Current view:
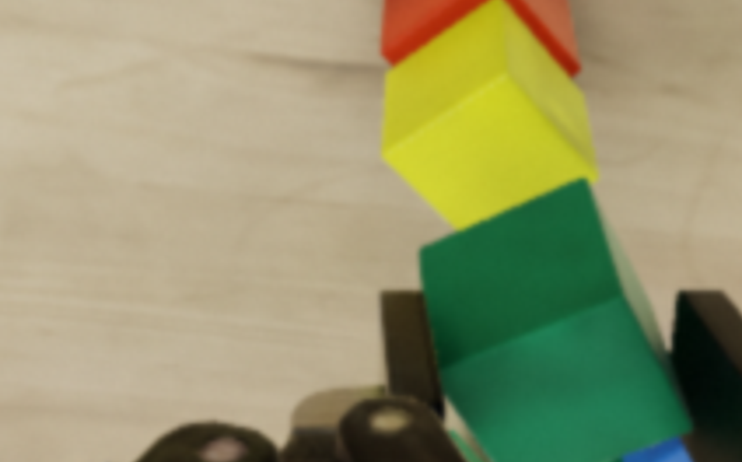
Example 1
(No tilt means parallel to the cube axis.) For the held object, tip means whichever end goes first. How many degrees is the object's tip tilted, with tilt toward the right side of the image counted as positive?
-4°

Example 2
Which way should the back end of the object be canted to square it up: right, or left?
It should be canted left.

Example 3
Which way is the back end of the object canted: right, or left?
It's canted right.

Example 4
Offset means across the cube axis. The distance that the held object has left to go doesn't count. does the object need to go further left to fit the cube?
yes

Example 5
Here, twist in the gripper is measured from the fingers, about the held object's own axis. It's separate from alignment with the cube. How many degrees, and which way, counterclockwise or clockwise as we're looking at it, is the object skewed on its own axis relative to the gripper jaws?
29 degrees counterclockwise

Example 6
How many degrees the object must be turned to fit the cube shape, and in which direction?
12° counterclockwise

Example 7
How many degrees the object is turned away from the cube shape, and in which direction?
12° clockwise

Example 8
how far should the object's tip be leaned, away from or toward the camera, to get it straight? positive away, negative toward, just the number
-3°

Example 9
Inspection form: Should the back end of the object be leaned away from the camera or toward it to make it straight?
The back end should be leaned 3° away from the camera.
